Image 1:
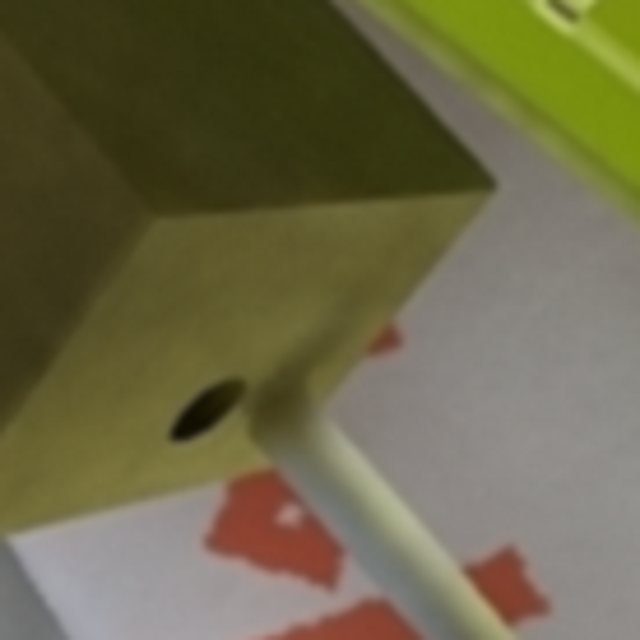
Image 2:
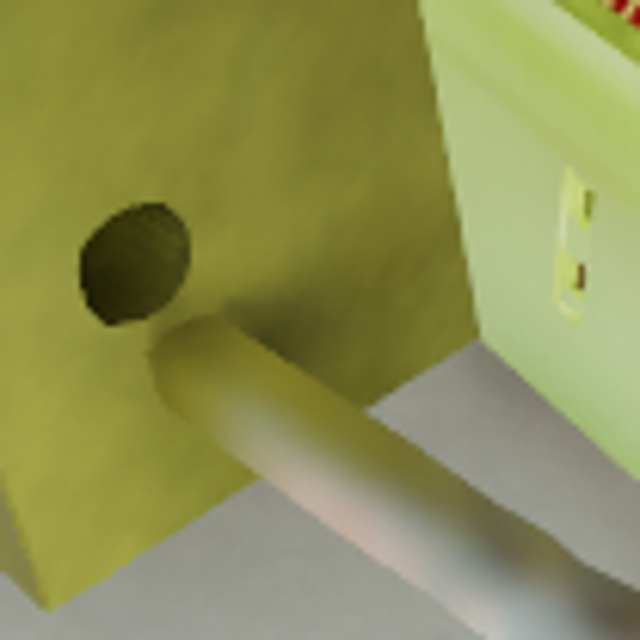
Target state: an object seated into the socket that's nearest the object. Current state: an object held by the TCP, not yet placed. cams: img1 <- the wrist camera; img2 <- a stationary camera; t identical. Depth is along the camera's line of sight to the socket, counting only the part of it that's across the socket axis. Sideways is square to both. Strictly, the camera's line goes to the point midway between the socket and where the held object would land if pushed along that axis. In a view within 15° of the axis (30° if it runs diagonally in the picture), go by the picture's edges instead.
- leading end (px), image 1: (271, 406)
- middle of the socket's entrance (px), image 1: (207, 410)
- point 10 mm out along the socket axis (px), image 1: (284, 503)
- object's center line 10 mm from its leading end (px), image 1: (347, 496)
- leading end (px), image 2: (183, 356)
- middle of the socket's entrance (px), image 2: (135, 264)
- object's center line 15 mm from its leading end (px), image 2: (335, 460)
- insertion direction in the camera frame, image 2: [-0.67, -0.28, 0.69]
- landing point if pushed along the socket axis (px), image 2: (171, 347)
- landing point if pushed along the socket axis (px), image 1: (261, 394)
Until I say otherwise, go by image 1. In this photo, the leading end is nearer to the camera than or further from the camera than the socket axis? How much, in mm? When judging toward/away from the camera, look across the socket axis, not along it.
5.0 mm further
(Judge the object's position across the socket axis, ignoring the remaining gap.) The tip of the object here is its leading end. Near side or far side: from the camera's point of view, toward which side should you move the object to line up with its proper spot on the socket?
Near side
